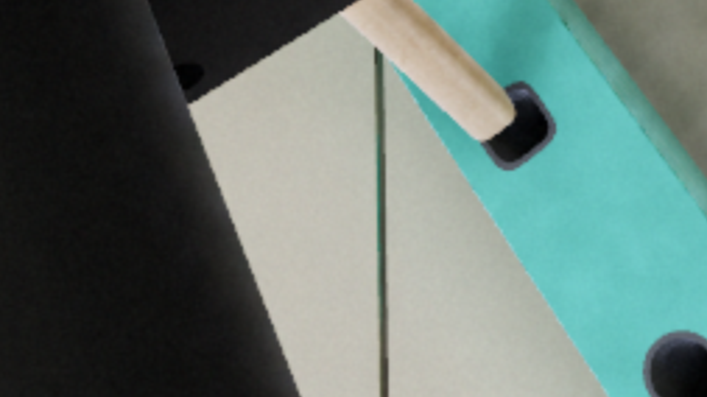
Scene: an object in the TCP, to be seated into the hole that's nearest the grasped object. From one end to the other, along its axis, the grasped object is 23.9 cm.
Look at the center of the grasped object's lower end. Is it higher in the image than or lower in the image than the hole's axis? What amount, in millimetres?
Higher, 1.5 mm
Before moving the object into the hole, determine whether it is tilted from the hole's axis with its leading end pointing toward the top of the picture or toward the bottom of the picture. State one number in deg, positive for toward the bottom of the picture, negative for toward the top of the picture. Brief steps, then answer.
Leading end at [488, 113]
30 mm back along its center line: [406, 35]
If it were straight, that would be at [418, 63]
The difference has a component of 30.4 px toward the top of the picture
At about 6.44 px/mm, that's 30.4 / 6.44 = 4.7 mm
Its tail end leans asin(4.7 / 30) = 9° that way, so its leading end points toward the bottom of the picture
Final answer: 9
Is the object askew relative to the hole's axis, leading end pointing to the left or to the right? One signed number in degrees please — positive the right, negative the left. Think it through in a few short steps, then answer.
Leading end at [488, 113]
30 mm back along its center line: [406, 35]
If it were straight, that would be at [418, 63]
The difference has a component of 11.5 px to the left
At about 6.2 px/mm, that's 11.5 / 6.2 = 1.9 mm
Its tail end leans asin(1.9 / 30) = 4° that way, so its leading end points to the right
Final answer: 4
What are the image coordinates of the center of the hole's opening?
[513, 125]
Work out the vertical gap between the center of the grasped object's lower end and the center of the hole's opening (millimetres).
3.7 mm
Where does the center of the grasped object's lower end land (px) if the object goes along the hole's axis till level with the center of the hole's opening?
[496, 118]
